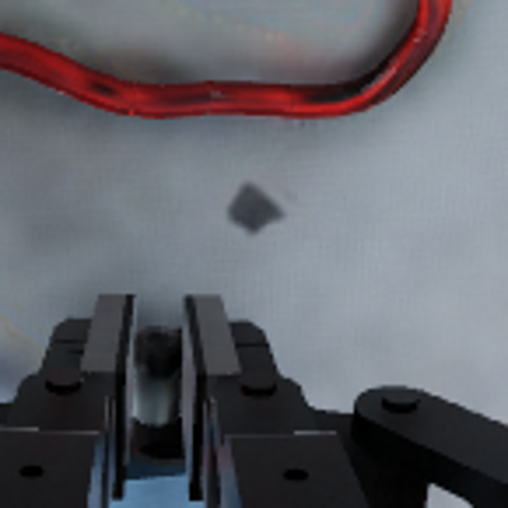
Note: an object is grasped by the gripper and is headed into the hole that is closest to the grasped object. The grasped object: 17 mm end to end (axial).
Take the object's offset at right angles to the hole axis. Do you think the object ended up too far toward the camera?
No

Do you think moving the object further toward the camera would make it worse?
No

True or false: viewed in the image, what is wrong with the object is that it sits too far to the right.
False

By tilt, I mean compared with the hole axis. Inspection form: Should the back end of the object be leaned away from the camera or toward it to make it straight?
The back end should be leaned 9° toward the camera.

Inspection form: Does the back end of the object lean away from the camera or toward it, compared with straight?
The back end leans 9° away from the camera.

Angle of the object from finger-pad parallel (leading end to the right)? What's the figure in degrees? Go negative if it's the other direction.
0
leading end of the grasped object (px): [156, 414]
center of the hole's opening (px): [166, 432]
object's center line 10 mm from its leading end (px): [157, 372]
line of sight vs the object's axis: 52°
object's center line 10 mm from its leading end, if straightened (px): [157, 377]
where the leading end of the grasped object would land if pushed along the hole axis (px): [156, 423]
